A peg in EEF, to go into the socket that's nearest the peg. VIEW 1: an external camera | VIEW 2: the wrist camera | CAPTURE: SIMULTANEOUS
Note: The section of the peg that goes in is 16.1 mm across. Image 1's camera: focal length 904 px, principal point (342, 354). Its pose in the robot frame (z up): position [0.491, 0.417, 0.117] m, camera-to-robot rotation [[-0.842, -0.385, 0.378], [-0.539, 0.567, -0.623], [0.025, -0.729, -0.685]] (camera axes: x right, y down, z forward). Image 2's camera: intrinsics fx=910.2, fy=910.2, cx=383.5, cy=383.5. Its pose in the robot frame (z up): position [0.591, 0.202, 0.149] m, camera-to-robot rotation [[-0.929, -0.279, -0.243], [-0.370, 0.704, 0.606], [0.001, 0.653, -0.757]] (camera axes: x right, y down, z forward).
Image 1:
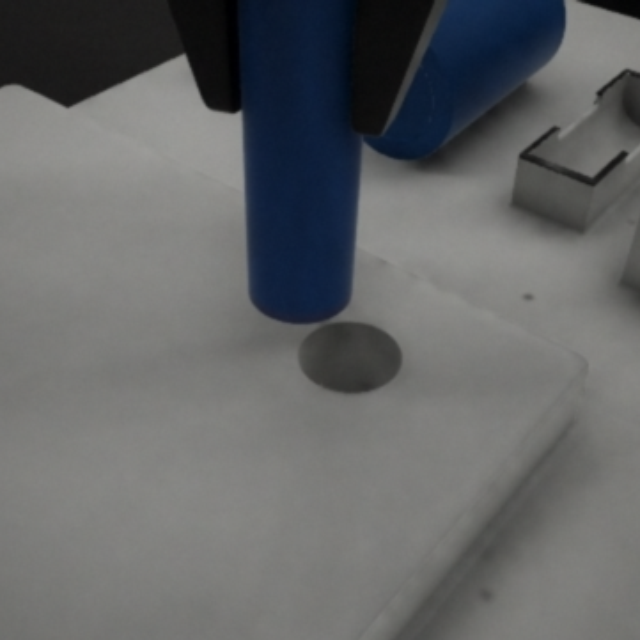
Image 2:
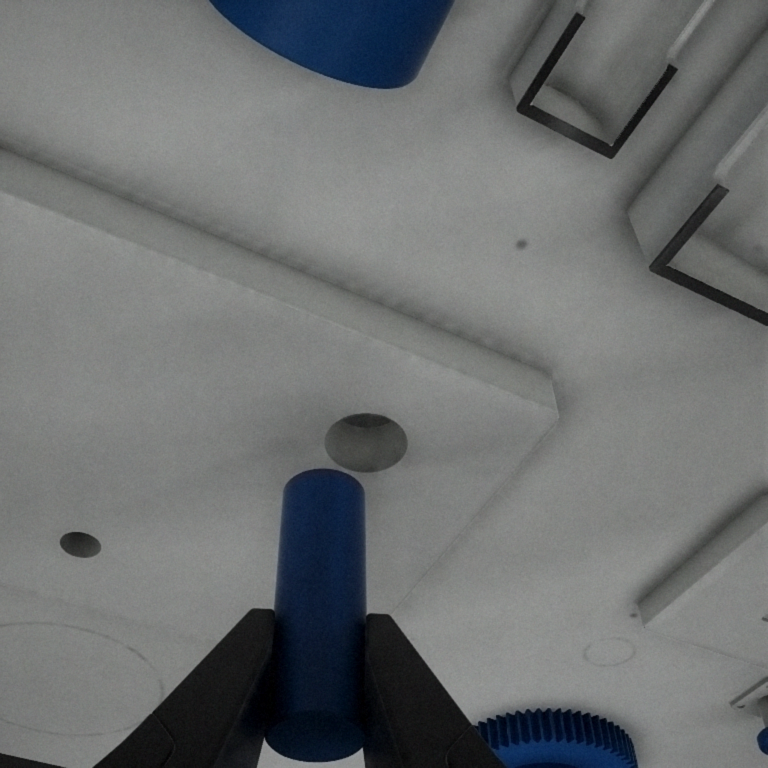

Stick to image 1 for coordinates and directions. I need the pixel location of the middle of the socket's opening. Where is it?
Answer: (350, 355)
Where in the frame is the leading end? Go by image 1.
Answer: (300, 291)
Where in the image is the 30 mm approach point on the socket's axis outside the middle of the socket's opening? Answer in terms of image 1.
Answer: (356, 199)
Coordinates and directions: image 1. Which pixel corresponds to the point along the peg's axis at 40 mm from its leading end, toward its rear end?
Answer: (301, 42)
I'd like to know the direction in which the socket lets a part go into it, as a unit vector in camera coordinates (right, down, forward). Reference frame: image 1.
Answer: [-0.03, 0.73, 0.68]
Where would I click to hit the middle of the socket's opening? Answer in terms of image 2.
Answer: (366, 444)
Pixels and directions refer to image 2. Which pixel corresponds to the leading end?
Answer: (324, 494)
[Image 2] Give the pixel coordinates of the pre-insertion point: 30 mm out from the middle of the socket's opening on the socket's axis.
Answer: (363, 561)
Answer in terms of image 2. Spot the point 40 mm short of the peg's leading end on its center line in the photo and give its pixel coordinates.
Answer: (315, 681)
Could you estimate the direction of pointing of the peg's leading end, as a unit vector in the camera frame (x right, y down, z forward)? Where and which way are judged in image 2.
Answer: [-0.01, -0.67, 0.75]
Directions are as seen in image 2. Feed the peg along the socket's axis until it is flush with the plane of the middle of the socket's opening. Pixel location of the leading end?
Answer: (327, 447)
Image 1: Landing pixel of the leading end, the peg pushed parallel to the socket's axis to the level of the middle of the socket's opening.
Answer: (300, 352)
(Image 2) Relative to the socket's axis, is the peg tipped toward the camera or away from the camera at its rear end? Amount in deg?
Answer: Away, 1°
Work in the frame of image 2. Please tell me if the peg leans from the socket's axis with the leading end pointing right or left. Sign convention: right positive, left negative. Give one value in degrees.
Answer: -1
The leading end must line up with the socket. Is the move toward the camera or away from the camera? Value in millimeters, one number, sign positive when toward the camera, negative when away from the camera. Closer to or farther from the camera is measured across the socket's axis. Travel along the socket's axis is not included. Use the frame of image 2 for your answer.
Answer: +1.5
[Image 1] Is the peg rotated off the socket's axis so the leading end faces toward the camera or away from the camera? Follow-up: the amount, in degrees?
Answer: Away, 1°
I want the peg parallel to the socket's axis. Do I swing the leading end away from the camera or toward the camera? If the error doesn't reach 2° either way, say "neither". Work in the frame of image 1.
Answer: neither
